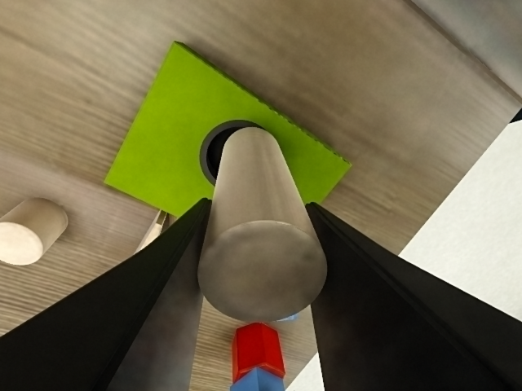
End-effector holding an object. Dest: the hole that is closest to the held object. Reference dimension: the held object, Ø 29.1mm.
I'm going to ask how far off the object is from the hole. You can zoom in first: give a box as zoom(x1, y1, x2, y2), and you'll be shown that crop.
zoom(150, 70, 380, 300)
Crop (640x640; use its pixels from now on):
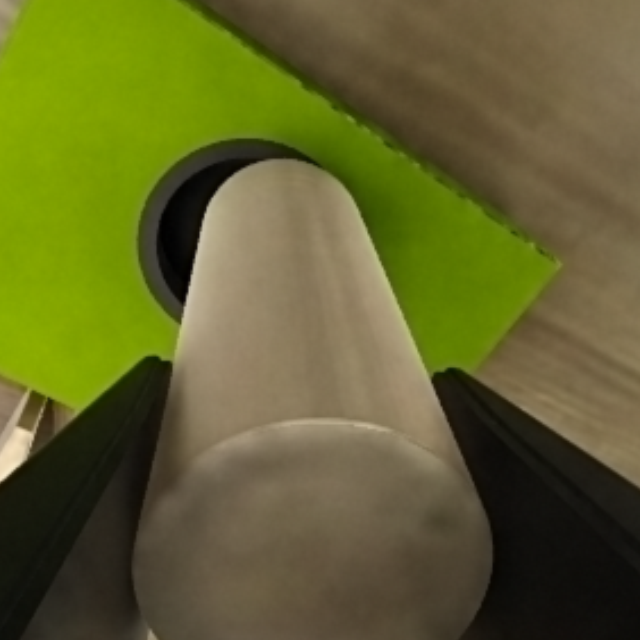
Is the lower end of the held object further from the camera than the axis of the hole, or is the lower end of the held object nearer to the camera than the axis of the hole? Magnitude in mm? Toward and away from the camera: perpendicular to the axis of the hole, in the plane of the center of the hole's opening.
Nearer, 2.0 mm
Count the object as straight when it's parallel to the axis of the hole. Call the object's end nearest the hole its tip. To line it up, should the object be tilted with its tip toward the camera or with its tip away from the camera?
Tilt it 1.6° with its tip toward the camera.
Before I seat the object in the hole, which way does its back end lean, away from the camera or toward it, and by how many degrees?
Toward the camera, by 1.6 degrees.
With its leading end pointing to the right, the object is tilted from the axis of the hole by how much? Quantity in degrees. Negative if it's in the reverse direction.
3.0
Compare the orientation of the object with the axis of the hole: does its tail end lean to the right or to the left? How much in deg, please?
Left, 3.0°
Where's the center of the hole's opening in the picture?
[247, 248]
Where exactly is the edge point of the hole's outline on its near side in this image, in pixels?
[228, 159]
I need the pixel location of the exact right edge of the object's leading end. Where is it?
[361, 224]
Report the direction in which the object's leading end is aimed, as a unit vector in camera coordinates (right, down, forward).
[-0.06, -0.43, 0.90]
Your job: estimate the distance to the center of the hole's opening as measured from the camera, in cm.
15.0 cm
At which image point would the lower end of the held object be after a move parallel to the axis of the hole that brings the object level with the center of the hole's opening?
[280, 231]
